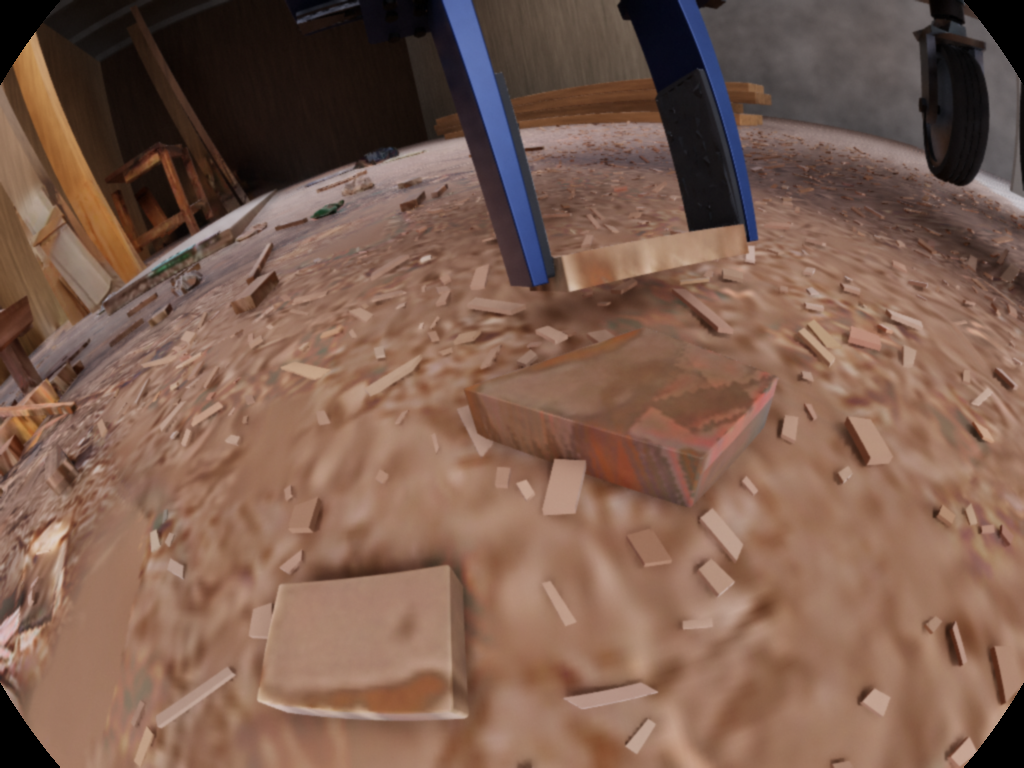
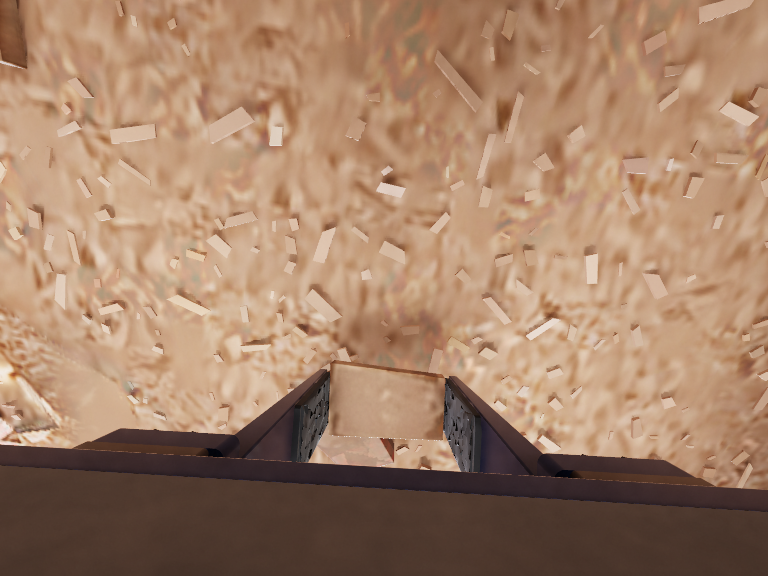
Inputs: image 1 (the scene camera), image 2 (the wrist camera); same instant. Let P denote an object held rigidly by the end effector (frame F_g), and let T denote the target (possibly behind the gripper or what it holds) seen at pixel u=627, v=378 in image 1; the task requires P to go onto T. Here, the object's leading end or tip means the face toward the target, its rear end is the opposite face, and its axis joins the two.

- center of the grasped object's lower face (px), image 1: (639, 270)
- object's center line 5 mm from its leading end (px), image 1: (635, 252)
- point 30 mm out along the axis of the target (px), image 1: (622, 230)
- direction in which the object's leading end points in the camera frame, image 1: [0.24, 0.93, 0.27]
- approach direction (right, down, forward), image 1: [0.17, 0.78, 0.60]
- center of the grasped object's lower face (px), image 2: (386, 396)
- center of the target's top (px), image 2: (343, 439)
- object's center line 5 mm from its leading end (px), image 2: (386, 399)
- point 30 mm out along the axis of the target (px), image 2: (331, 490)
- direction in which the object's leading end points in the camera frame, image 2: [0.02, 0.07, 1.00]
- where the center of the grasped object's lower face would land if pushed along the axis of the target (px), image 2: (387, 389)
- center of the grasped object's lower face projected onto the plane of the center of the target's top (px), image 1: (639, 289)
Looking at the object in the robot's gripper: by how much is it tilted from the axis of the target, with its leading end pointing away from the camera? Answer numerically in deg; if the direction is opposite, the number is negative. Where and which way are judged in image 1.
-19
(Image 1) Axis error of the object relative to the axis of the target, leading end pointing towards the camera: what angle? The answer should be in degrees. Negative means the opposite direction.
19
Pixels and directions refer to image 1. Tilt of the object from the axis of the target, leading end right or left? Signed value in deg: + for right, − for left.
10
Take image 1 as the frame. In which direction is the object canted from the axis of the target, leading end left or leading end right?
right
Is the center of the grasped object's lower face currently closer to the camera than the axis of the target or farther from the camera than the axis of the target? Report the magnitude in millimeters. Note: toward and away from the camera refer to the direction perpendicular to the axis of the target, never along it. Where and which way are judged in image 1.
farther, 41.0 mm
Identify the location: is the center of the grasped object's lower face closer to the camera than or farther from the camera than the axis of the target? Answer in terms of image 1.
farther
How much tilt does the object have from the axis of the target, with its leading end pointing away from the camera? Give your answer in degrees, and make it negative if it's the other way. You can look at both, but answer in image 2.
21
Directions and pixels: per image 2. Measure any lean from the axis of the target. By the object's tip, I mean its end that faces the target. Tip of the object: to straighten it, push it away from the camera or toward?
Toward
